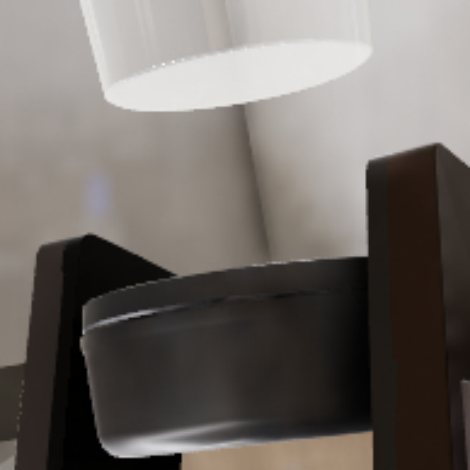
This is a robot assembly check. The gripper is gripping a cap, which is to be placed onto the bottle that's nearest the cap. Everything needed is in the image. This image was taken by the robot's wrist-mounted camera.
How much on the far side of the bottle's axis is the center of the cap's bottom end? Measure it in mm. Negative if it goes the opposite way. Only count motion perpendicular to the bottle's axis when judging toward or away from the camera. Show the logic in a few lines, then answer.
Leading end at (259, 288), bottle at (238, 81)
Gap along the axis ≈ 23.2 mm
Pushed straight on, it lands at (224, 86)
Its miss has a component of 2.9 px away from the camera
Scale that way ≈ 1.76 px/mm
Offset = 2.9 / 1.76 = 1.6 mm
Final answer: 1.6
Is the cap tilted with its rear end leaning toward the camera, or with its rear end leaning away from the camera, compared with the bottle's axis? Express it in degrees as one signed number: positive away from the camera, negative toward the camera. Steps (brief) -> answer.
If it were straight, the cap would be seen about 88° from end-on
It's seen about 83° from end-on
Its rear end leans 88 - 83 = 5° toward the camera, so its leading end points away from the camera
Final answer: -5
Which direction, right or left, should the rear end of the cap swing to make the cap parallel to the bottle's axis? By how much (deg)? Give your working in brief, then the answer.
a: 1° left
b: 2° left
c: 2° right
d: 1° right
Leading end at (259, 288)
10 mm back along its center line: (271, 380)
If it were straight, that would be at (274, 379)
The difference has a component of 3.4 px left
At about 9.2 px/mm, that's 3.4 / 9.2 = 0.4 mm
Its rear end leans asin(0.4 / 10) = 2° that way, so its leading end points right
Final answer: c
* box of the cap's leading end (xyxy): [81, 254, 440, 314]
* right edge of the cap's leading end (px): (439, 266)
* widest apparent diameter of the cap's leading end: 361 px
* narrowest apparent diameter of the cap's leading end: 42 px
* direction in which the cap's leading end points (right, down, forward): [-0.10, -0.95, 0.30]
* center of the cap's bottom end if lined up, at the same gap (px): (274, 285)
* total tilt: 5°
